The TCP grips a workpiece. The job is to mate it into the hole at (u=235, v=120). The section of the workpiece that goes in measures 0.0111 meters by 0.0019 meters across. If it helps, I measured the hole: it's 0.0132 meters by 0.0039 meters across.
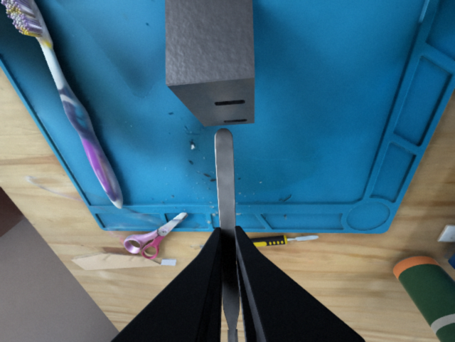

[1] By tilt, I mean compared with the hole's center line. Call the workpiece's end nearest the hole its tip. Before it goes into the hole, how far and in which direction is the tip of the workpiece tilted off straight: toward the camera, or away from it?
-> 4° away from the camera
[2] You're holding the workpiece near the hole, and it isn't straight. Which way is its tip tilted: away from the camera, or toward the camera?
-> away
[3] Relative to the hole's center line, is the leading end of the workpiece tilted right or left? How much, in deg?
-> left, 1°
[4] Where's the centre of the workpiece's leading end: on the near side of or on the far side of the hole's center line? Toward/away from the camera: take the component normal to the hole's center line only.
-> far side
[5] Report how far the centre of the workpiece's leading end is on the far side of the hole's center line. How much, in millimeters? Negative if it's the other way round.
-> 6.6
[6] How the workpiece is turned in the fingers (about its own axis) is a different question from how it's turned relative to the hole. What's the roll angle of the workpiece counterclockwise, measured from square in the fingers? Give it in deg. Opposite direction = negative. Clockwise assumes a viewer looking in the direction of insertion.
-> 0
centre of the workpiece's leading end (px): (223, 128)
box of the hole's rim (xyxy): [223, 119, 247, 122]
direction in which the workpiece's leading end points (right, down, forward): [-0.05, -0.99, 0.12]
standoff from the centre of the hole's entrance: 2.2 mm
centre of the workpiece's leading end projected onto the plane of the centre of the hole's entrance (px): (223, 124)
